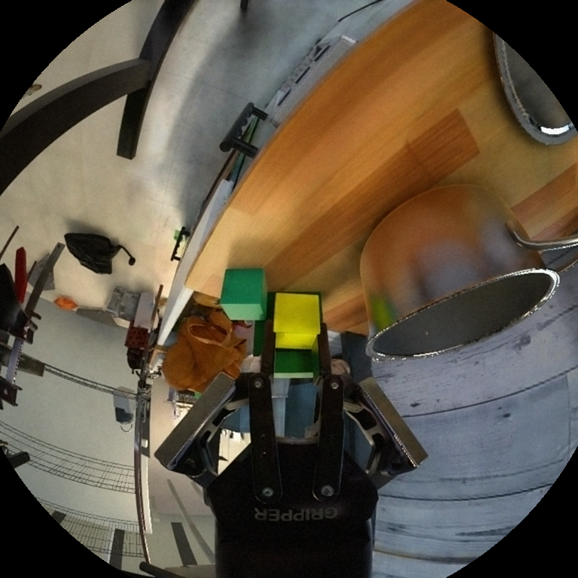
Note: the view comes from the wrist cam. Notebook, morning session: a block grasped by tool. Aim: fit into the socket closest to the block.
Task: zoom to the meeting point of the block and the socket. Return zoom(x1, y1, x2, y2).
zoom(230, 290, 330, 390)
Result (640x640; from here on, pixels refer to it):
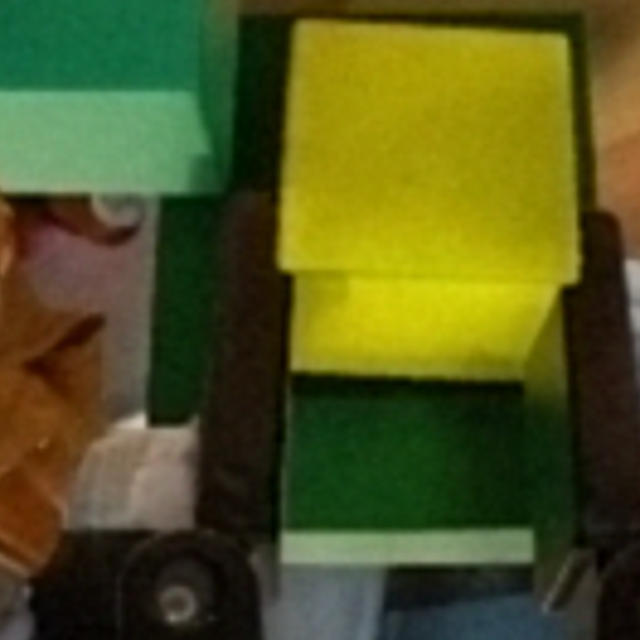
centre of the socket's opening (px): (408, 276)
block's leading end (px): (405, 262)
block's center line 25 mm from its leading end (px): (427, 163)
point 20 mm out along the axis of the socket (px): (409, 216)
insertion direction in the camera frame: [0.01, 0.51, 0.86]
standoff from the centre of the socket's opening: 6.7 mm
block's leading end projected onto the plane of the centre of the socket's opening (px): (405, 280)
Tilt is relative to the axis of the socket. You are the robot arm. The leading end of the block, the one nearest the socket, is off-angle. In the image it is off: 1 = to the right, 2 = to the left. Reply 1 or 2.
2
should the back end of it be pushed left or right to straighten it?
left
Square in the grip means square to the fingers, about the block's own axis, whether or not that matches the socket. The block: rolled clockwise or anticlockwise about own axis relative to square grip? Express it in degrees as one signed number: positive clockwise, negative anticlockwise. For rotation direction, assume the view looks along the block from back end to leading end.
0
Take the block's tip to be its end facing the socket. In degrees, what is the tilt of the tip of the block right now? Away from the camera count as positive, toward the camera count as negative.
-4°
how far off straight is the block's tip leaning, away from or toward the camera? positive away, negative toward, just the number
-4°
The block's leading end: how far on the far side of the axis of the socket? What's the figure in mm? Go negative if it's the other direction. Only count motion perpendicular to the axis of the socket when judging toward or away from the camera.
-0.6
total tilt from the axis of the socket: 7 degrees
